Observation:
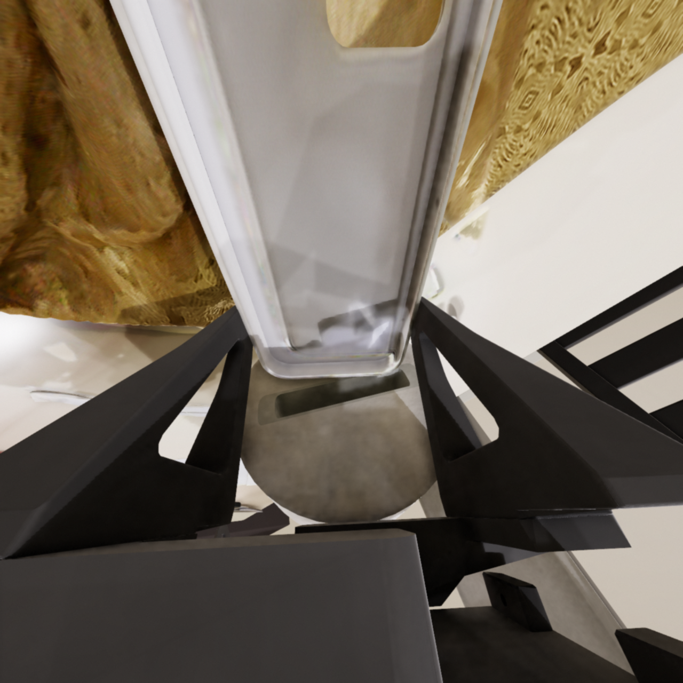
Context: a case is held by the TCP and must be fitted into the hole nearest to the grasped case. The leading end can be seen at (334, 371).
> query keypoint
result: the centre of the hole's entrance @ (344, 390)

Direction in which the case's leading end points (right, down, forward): [0.01, 0.71, 0.70]
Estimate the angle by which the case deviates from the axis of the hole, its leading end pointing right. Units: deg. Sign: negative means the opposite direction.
1
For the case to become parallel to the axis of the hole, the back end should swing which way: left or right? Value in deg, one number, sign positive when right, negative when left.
1
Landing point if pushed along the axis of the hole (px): (334, 378)
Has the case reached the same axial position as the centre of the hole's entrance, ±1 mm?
No
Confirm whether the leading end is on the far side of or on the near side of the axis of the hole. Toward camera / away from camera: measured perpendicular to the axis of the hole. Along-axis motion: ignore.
Far side
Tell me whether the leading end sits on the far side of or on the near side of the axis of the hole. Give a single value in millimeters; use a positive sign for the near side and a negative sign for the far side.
-8
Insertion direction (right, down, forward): [0.00, 0.71, 0.71]
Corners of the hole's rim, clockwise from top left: (273, 395), (400, 366), (411, 385), (275, 419)
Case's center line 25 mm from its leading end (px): (332, 338)
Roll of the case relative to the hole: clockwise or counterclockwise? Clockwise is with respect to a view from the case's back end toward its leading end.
Clockwise
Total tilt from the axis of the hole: 1°
